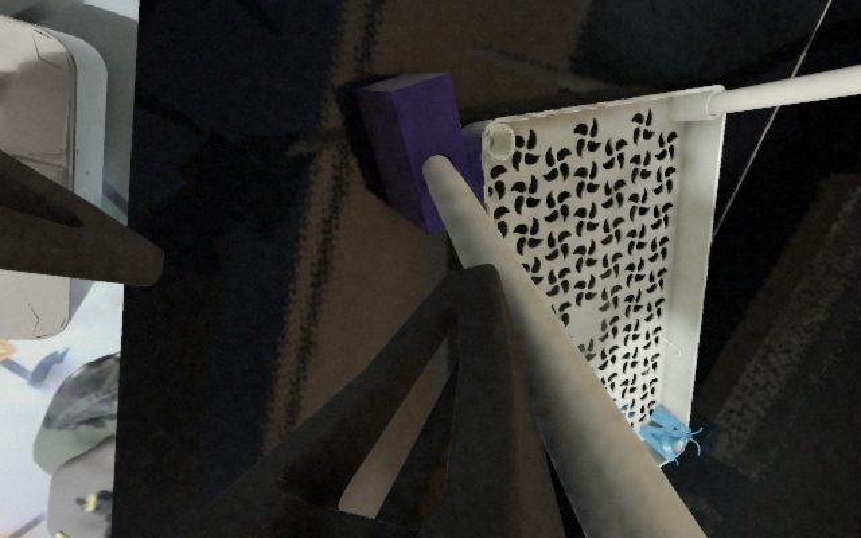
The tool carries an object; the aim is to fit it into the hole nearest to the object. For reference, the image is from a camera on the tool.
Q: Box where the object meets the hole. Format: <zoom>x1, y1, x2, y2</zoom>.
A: <zoom>370, 70, 540, 240</zoom>
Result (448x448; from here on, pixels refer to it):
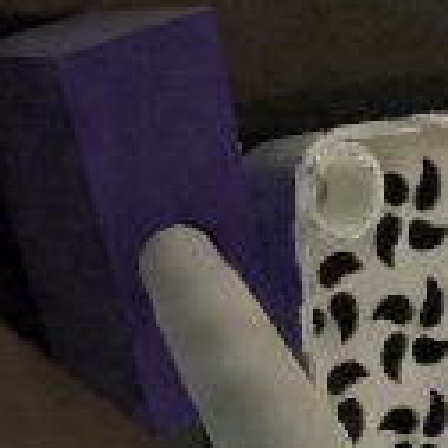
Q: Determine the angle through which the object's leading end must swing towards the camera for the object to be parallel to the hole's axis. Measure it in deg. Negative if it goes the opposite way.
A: 8
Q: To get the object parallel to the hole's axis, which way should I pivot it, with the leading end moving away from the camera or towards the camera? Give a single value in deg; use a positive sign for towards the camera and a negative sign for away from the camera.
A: 8
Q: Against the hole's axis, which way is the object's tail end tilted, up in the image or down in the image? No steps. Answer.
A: Down
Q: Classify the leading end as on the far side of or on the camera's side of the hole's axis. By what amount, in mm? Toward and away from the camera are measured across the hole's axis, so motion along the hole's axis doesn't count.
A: Camera's side, 8.2 mm
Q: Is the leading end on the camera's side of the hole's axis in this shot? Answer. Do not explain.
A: Yes
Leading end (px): [176, 261]
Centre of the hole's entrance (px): [184, 266]
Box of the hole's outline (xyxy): [144, 221, 222, 309]
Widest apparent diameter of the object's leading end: 78 px
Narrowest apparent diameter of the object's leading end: 72 px
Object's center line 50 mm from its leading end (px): [256, 405]
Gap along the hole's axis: 12.2 mm
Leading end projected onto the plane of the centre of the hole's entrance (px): [146, 249]
